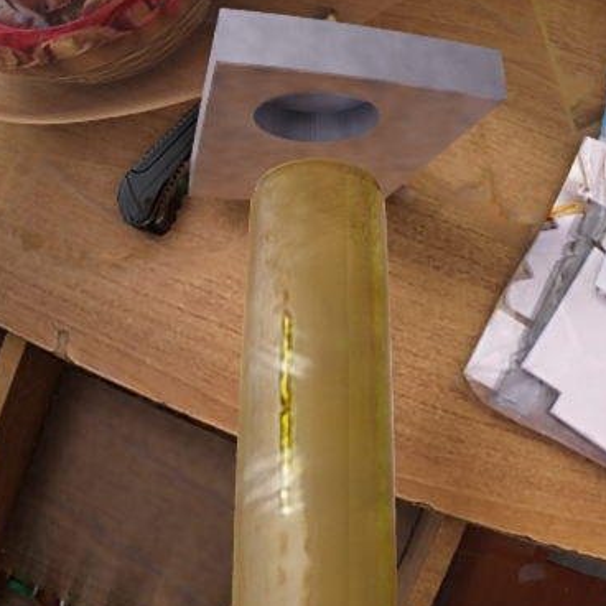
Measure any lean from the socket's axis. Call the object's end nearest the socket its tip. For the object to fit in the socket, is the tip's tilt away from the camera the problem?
Yes

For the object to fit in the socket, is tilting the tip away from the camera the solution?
No

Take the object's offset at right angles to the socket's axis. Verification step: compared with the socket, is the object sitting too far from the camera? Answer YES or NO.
NO

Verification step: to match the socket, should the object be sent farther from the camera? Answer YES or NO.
YES

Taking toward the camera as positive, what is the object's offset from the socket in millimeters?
19.0 mm
